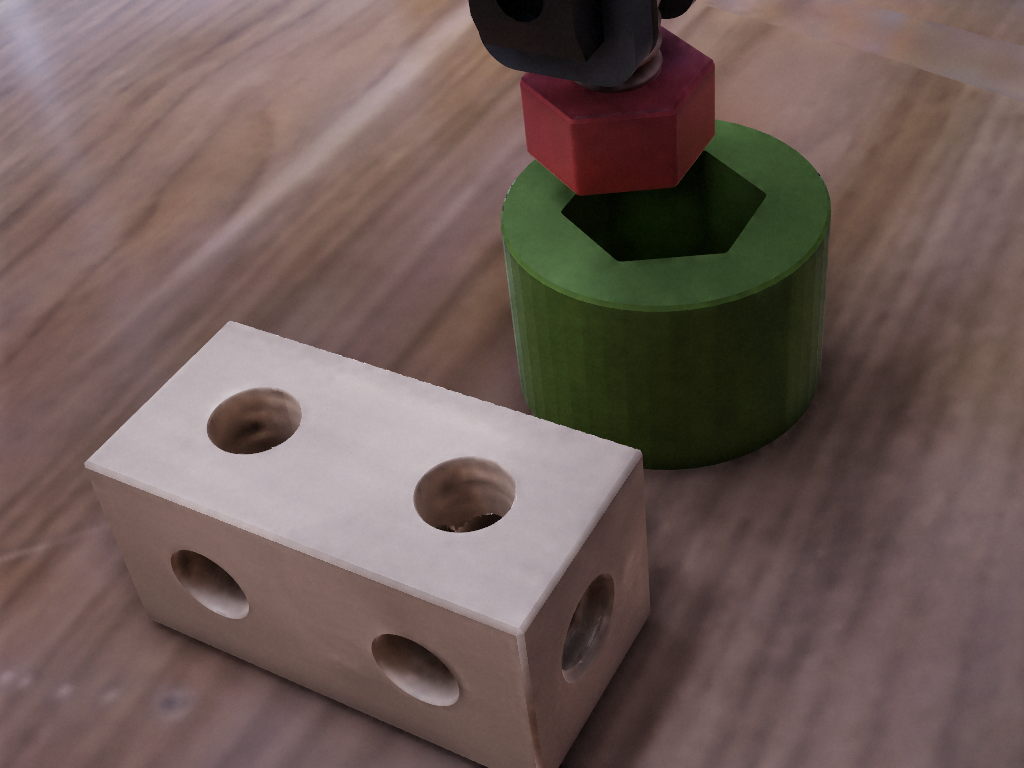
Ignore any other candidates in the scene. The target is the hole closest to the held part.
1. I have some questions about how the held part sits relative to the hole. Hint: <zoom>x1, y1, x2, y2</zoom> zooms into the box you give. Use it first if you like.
<zoom>380, 0, 870, 490</zoom>
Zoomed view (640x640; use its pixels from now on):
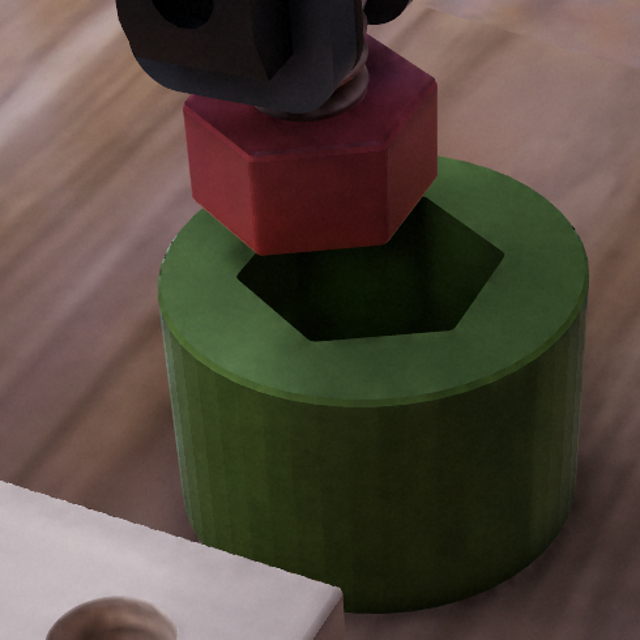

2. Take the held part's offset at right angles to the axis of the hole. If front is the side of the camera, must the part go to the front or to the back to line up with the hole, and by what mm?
To the front, 3.1 mm.

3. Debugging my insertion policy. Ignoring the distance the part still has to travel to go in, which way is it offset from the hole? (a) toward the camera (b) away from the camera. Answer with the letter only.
b
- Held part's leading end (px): (314, 191)
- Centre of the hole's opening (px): (370, 265)
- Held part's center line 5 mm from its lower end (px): (312, 150)
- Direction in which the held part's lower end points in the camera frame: [0.10, 0.73, 0.68]
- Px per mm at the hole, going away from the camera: 5.4
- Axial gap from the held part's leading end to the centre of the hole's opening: 7.8 mm
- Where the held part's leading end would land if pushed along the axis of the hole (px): (317, 252)
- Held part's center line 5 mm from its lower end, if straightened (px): (312, 150)
